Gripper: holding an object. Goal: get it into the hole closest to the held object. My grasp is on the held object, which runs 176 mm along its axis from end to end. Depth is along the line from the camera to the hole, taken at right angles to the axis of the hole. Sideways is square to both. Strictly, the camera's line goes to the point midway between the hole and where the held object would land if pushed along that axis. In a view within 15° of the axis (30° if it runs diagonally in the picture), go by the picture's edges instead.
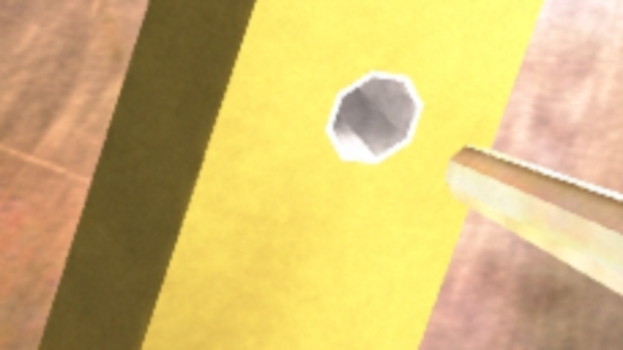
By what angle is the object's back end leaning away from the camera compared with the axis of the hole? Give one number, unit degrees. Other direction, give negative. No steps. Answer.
-4
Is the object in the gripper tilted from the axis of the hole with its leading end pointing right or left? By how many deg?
left, 13°
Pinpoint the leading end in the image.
[469, 172]
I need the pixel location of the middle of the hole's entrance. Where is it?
[374, 117]
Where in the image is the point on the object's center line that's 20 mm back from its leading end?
[579, 222]
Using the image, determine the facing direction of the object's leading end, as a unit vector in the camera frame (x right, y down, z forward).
[-0.58, -0.20, 0.79]
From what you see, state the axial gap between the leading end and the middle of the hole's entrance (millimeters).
17.2 mm
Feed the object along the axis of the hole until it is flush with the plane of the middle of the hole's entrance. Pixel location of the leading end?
[401, 100]
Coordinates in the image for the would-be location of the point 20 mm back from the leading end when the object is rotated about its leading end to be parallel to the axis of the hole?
[556, 265]
